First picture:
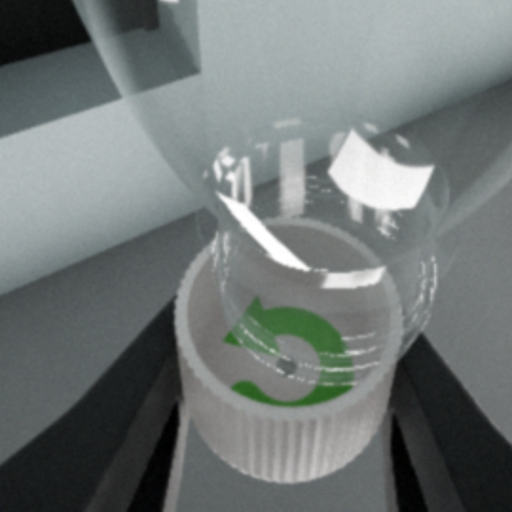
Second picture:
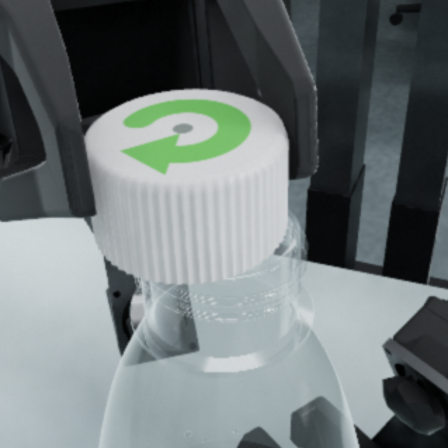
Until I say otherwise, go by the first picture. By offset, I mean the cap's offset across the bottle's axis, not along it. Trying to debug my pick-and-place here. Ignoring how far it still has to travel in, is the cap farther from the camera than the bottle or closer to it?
Closer
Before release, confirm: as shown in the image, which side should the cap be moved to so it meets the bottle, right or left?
Right
